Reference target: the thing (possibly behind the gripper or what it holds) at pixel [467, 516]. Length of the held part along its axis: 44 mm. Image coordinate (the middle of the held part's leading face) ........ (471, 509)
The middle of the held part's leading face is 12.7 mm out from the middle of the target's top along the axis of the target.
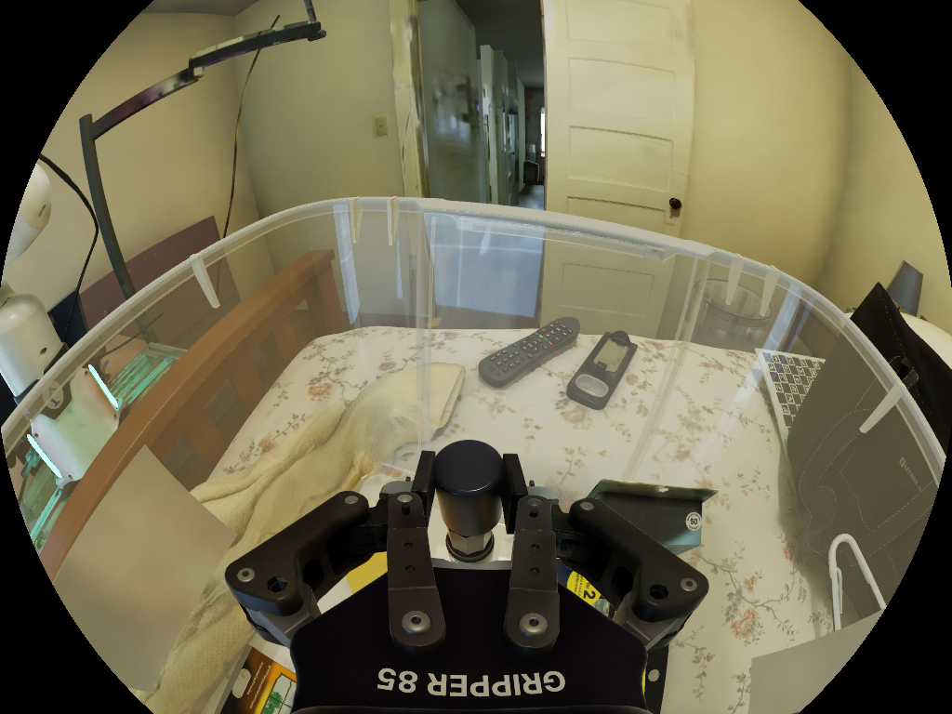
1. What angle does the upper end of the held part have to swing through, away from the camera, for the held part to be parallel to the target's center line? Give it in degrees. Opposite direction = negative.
-4
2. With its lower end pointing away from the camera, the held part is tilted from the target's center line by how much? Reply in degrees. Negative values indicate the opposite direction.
-4
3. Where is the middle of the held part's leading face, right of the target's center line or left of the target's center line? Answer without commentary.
right
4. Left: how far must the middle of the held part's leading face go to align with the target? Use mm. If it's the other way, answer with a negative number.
2
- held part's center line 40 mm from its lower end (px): (468, 469)
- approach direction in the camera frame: [0.02, 0.79, 0.62]
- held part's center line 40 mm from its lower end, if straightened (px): (468, 473)
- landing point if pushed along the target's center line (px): (472, 518)
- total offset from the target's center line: 3 mm
